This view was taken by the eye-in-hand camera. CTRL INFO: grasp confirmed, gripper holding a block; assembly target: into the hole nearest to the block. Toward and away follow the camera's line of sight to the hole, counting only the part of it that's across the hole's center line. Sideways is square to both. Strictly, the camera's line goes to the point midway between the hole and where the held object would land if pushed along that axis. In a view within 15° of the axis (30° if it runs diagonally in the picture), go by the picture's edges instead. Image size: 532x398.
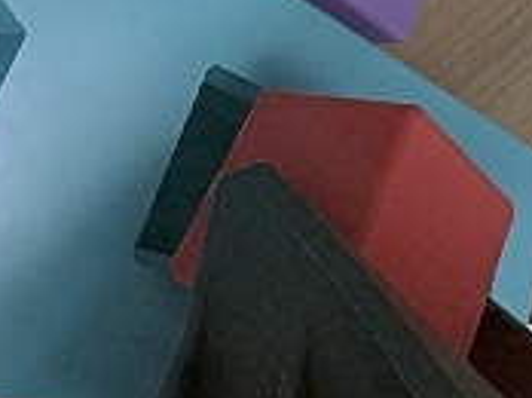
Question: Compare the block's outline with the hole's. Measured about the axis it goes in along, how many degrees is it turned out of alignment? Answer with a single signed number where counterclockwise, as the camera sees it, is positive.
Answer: -9.4 degrees
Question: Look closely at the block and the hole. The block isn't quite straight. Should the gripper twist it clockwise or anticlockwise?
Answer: anticlockwise
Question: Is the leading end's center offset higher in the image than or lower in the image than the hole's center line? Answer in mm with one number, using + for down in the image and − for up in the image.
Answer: 3.4
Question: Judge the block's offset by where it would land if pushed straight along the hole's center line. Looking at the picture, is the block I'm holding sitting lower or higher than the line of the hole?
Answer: lower
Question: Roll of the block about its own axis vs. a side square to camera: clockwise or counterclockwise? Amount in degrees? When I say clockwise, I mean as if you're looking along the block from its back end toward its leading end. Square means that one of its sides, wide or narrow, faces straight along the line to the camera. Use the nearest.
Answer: Clockwise, 11.5°
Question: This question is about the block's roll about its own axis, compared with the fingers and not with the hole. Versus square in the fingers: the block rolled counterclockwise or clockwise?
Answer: Clockwise
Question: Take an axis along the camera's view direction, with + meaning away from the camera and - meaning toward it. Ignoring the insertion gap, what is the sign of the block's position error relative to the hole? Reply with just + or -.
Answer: +
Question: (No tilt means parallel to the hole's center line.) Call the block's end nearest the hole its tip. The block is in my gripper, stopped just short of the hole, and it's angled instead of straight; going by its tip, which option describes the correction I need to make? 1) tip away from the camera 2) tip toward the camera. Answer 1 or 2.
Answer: 1
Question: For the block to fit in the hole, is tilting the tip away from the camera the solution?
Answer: Yes
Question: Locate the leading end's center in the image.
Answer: (277, 215)
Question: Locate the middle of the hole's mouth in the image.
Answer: (251, 189)
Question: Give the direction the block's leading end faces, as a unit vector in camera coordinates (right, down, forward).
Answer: [-0.69, -0.04, 0.72]
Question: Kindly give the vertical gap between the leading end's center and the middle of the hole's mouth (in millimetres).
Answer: 4.5 mm
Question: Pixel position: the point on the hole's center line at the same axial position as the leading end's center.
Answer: (263, 193)
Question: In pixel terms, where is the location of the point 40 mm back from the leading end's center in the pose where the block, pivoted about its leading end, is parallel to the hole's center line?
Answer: (416, 266)
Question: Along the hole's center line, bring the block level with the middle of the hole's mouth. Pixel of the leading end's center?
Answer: (265, 210)
